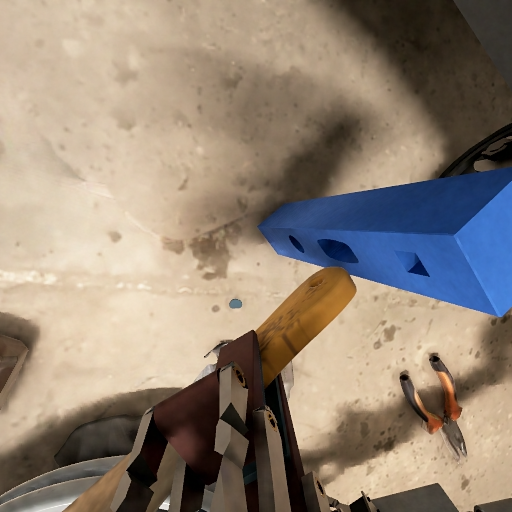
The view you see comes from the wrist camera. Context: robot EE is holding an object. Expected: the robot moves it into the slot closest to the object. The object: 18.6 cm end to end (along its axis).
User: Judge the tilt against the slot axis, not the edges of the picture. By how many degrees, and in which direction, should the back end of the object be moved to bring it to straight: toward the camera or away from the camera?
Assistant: 16°, away from the camera
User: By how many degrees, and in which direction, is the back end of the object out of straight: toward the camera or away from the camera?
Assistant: 16°, toward the camera
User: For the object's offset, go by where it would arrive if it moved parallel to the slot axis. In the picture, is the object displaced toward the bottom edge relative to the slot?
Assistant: Yes
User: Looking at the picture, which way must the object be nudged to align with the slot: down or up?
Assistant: Up
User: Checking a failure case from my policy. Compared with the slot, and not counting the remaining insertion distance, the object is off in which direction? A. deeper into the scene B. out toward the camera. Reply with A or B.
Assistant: A
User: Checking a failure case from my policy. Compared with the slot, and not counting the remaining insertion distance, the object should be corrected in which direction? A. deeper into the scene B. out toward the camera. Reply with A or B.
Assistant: B
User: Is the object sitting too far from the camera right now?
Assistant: Yes
